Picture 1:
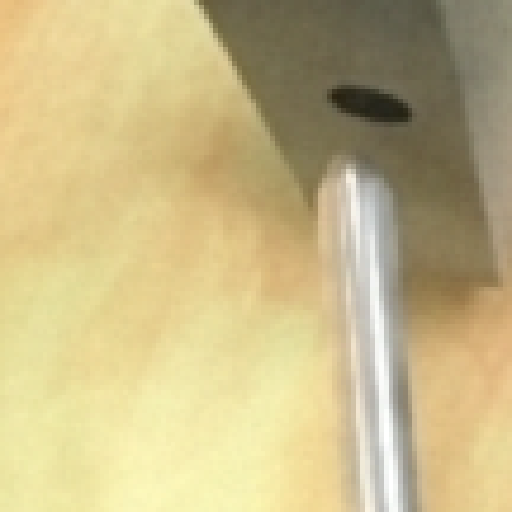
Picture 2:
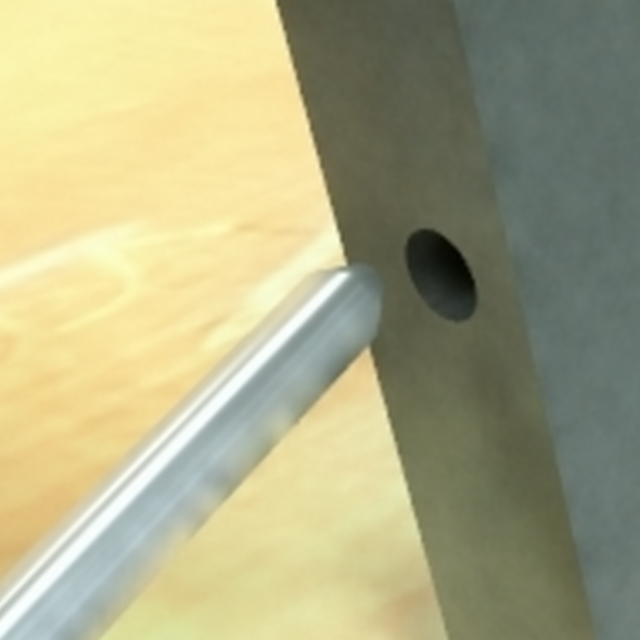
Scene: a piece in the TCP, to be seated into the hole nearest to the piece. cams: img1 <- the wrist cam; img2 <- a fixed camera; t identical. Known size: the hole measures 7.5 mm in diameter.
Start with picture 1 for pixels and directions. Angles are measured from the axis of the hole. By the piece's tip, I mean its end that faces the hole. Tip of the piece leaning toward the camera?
No
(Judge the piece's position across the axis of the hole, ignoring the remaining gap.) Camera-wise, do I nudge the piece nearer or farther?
farther
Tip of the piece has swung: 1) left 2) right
1
